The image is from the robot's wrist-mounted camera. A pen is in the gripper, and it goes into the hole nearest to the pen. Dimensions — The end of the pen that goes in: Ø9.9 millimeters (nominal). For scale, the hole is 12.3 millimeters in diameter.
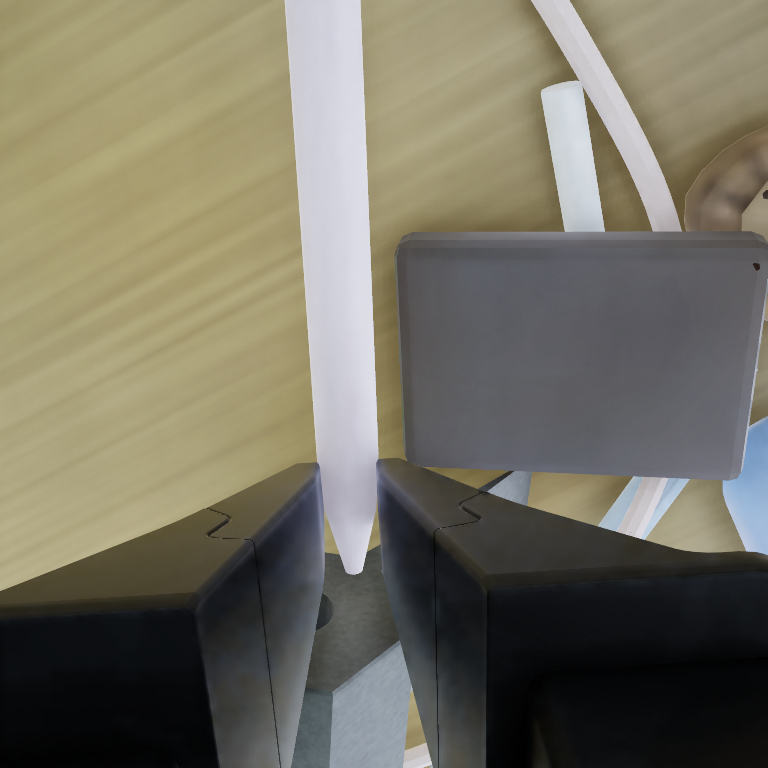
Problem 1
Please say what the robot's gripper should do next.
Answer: Swing the pen's tail end 5° to the right, pivoting on its leading end. Shift the pen 9.3 mm to the left. Then slide it straight in.
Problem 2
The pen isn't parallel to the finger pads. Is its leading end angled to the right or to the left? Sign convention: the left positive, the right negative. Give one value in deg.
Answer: 1
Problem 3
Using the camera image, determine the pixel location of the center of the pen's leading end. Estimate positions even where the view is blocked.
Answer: [353, 569]
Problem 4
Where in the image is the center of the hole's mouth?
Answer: [298, 609]
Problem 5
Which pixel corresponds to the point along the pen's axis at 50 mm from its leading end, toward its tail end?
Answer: [339, 290]
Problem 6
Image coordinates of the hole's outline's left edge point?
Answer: [262, 608]
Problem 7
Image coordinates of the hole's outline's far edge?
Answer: [300, 587]
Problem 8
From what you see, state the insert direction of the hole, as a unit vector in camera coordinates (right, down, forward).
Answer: [-0.06, 0.91, 0.42]
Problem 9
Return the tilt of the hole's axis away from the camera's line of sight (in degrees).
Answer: 51°
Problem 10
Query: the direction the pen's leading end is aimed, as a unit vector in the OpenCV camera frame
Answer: [0.03, 0.92, 0.39]
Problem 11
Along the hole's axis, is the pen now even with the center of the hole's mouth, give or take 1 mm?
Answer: no
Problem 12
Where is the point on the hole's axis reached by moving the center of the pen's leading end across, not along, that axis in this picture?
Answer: [299, 570]
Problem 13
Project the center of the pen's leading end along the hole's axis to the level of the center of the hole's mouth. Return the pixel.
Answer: [351, 608]
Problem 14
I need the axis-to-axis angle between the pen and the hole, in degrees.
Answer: 5°
